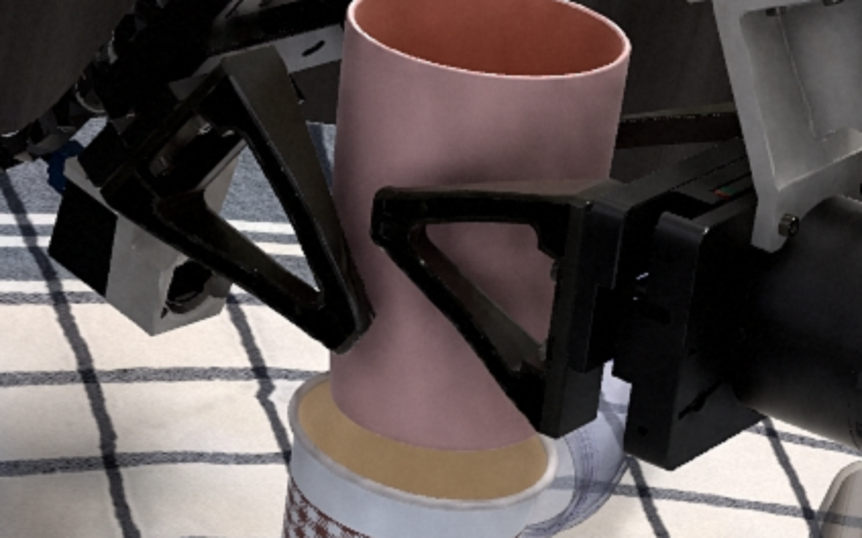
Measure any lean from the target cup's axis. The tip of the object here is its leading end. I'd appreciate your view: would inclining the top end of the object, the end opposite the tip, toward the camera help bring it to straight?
Yes
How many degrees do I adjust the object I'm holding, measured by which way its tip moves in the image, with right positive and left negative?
-6°
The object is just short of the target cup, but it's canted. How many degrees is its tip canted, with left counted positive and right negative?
-6°
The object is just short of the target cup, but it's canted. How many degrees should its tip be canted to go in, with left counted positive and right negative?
+6°
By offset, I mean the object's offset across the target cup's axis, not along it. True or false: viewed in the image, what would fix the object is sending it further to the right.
False
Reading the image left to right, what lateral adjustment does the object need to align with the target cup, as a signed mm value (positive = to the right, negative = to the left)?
-2.2 mm
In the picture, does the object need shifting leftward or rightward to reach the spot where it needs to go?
It needs shifting leftward.
